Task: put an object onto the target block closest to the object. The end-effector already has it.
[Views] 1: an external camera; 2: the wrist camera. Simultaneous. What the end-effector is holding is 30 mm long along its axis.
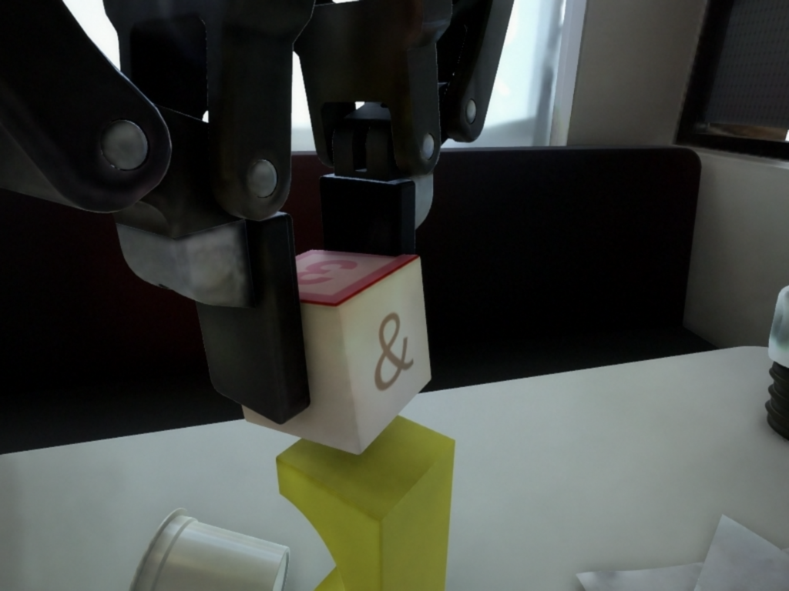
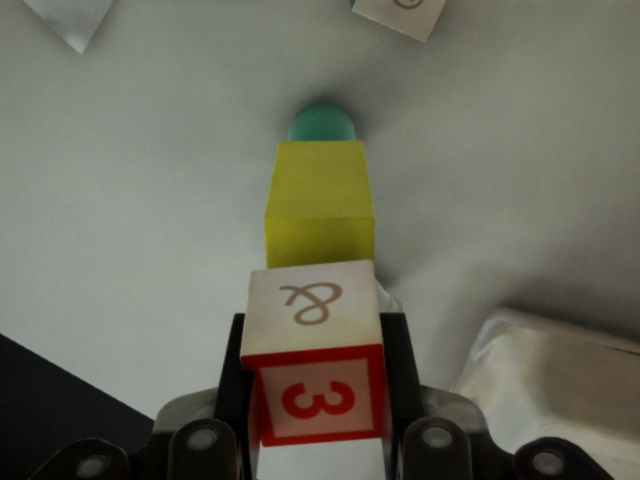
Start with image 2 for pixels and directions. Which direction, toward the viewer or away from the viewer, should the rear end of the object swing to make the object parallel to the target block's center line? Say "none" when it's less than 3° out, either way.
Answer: Toward
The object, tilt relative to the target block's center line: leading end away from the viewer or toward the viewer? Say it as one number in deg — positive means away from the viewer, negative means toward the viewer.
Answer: -7
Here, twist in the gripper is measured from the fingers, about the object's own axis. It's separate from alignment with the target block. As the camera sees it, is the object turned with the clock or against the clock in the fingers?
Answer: against
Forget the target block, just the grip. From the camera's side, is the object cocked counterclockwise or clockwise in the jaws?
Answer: counterclockwise
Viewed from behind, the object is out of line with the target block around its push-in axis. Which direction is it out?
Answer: Counterclockwise
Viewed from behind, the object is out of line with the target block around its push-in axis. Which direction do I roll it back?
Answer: Clockwise
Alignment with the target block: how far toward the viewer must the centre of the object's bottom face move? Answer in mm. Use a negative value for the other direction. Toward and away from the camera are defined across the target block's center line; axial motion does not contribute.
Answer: 7.7
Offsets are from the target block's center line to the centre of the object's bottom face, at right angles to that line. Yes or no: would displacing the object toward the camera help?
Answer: Yes
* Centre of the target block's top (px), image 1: (367,448)
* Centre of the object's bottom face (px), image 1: (342,400)
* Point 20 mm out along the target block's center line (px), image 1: (366,370)
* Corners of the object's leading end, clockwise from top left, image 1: (244,422), (329,360), (432,379), (359,457)
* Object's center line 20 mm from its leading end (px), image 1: (328,317)
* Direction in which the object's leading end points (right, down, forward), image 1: [0.11, 0.94, 0.33]
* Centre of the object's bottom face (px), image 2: (317,310)
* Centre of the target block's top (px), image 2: (319,266)
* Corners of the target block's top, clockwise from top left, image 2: (262,217), (375,216), (373,311), (268,312)
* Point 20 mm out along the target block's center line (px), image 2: (319,308)
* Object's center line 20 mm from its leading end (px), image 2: (318,366)
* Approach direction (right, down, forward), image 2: [0.01, -0.46, 0.89]
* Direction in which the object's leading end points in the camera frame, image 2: [-0.01, -0.57, 0.82]
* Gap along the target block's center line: 9.2 mm
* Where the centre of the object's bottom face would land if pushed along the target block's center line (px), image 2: (317,291)
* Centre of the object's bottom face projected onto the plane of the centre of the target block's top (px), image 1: (343,433)
